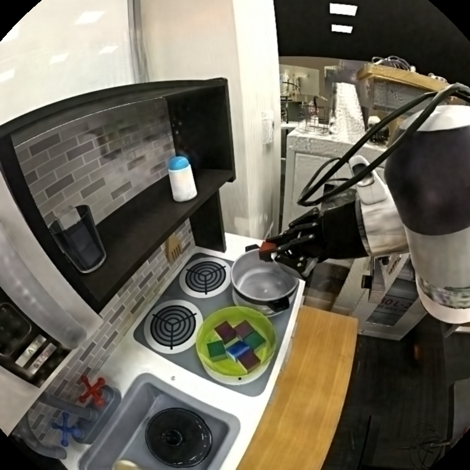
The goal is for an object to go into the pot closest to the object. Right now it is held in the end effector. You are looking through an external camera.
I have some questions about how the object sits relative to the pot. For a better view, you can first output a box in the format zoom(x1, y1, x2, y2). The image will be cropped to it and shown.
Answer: zoom(220, 200, 340, 320)
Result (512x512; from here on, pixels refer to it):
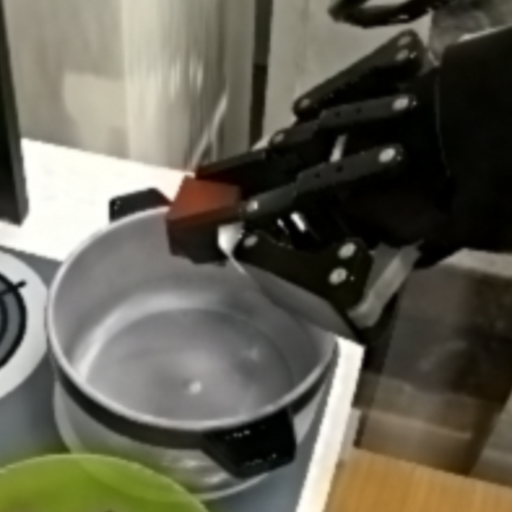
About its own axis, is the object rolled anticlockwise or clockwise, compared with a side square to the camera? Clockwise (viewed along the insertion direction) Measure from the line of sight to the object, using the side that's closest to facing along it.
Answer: Clockwise
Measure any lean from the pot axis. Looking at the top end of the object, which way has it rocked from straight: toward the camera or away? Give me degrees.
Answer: Toward the camera, 8°
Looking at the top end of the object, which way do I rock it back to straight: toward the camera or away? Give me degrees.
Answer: Away from the camera, 8°
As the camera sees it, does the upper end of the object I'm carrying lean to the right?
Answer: No
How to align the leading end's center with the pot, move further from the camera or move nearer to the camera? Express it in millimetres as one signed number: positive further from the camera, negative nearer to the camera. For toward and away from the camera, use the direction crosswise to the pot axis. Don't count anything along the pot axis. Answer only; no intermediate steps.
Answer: -22.6
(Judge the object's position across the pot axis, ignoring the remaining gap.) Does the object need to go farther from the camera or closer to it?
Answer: Closer to the camera, by 22.6 mm.
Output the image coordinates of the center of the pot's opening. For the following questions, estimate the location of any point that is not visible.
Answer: (193, 303)
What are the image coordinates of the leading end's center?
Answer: (206, 239)
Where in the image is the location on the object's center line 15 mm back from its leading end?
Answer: (204, 216)
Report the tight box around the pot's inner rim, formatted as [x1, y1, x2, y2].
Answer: [52, 208, 333, 420]
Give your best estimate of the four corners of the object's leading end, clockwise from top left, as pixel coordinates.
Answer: (189, 211), (243, 223), (225, 268), (170, 255)
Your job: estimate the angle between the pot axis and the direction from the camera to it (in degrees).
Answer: 42
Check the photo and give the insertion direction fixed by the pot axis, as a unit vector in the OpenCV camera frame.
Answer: [0.08, 0.79, 0.61]
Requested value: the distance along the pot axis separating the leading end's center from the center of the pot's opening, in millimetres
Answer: 15.6
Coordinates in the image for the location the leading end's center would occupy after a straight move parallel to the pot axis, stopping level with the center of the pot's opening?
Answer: (205, 265)
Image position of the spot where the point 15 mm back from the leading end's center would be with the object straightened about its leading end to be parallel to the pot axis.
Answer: (207, 213)
